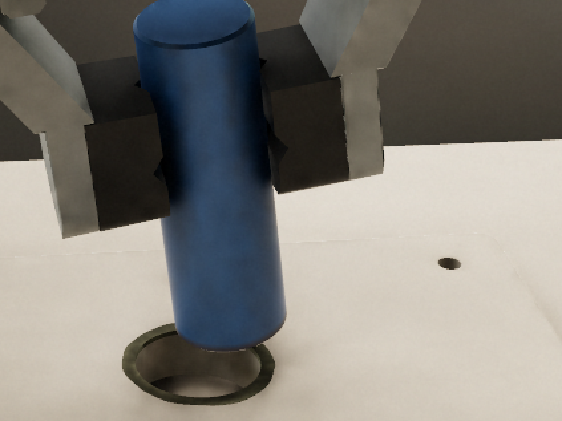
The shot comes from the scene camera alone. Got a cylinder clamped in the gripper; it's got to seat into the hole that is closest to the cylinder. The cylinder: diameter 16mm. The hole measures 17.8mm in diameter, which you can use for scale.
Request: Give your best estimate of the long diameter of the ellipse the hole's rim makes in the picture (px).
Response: 127 px
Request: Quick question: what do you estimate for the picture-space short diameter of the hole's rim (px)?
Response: 69 px
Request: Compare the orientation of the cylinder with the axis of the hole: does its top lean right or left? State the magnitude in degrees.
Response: Left, 9 degrees
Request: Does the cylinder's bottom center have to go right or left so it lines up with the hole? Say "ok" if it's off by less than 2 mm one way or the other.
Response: Left
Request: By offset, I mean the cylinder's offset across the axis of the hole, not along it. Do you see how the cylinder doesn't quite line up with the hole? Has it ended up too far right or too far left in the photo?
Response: It's ended up too far right.
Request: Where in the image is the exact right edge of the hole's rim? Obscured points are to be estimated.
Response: (261, 365)
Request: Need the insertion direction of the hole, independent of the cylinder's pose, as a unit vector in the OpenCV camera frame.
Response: [-0.09, 0.90, 0.42]
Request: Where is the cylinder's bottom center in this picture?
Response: (231, 320)
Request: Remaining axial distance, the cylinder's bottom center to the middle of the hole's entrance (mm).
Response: 5.2 mm
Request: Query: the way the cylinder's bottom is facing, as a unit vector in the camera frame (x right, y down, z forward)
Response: [0.06, 0.86, 0.50]
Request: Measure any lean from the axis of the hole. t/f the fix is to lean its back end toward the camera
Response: false
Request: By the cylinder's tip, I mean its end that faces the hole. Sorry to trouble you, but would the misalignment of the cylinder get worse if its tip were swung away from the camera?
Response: Yes
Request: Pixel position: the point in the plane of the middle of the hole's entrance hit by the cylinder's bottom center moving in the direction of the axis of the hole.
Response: (229, 351)
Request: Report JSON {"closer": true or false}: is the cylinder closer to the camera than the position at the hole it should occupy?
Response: {"closer": false}
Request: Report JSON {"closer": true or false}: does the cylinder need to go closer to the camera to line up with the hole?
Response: {"closer": true}
